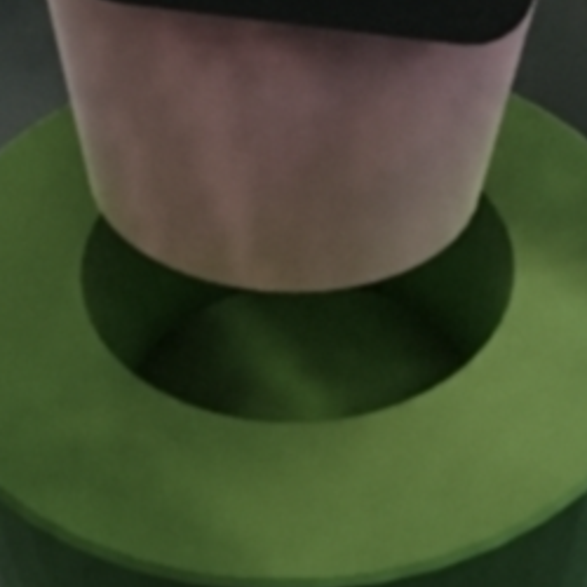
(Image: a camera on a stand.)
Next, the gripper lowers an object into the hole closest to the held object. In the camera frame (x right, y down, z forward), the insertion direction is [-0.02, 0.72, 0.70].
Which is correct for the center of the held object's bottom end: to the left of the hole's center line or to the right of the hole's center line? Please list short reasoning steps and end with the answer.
Bottom at [287, 164], hole at [299, 253]
Gap along the axis ≈ 9.5 mm
Pushed straight in, it lands at [290, 226]
Its miss has a component of 8.7 px left
Scale that way ≈ 8.45 px/mm
Offset = 8.7 / 8.45 = 1.0 mm
So: Left
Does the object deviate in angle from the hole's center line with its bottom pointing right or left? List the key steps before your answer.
Bottom at [287, 164]
10 mm back along its center line: [290, 88]
If it were straight, that would be at [285, 91]
The difference has a component of 5.2 px right
At about 9.26 px/mm, that's 5.2 / 9.26 = 0.6 mm
Its top leans asin(0.6 / 10) = 3° that way, so its bottom points left
So: Left
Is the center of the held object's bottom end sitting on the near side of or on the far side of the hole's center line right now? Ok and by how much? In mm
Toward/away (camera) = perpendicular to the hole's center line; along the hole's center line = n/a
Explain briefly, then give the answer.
Bottom at [287, 164], hole at [299, 253]
Gap along the axis ≈ 9.5 mm
Pushed straight in, it lands at [290, 226]
Its miss has a component of 26.9 px to the far side
Scale that way ≈ 5.69 px/mm
Offset = 26.9 / 5.69 = 4.7 mm
So: 4.7 mm to the far side
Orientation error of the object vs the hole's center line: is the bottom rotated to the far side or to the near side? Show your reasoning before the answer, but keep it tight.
If it were straight, the object would be seen about 51° from end-on
It's seen about 55° from end-on
Its top leans 55 - 51 = 4° to the far side, so its bottom points to the near side
So: Near side
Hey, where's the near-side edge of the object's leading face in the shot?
[292, 293]
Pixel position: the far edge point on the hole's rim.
[294, 123]
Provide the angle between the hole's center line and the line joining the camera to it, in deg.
47
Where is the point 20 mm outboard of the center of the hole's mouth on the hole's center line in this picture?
[295, 113]
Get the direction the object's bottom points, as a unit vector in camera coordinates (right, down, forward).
[-0.08, 0.76, 0.65]
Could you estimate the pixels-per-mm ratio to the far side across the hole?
5.8
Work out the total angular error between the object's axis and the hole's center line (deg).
5
